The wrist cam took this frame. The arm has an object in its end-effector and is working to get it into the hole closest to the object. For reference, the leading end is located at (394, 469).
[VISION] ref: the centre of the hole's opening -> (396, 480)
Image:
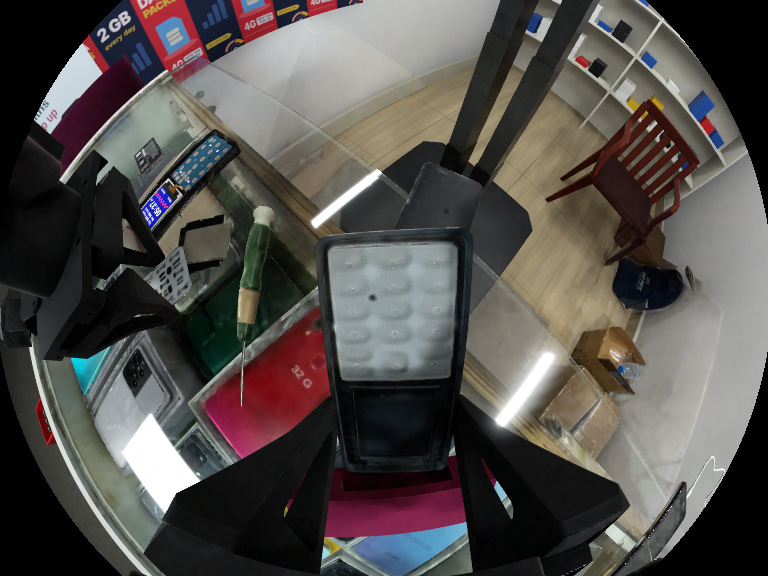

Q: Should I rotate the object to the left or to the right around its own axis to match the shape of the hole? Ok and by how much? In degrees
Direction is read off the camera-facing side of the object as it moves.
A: 6 degrees right

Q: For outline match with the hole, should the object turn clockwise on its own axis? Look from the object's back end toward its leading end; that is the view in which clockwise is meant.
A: No

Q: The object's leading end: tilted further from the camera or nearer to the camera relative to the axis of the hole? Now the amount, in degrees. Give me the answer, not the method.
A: 7 degrees further

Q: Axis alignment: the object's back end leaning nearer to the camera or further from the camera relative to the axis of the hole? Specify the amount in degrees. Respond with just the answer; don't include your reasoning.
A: 7 degrees nearer

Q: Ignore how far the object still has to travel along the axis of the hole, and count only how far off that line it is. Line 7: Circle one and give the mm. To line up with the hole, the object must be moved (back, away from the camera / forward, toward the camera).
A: Forward, toward the camera, 3.6 mm

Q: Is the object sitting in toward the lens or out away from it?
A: out

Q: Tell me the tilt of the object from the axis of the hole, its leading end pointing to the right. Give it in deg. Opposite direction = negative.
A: -1
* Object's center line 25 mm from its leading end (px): (394, 438)
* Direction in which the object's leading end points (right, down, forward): [0.03, 0.96, 0.27]
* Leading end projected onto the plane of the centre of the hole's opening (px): (395, 475)
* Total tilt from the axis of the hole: 7 degrees
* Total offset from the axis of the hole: 3.7 mm
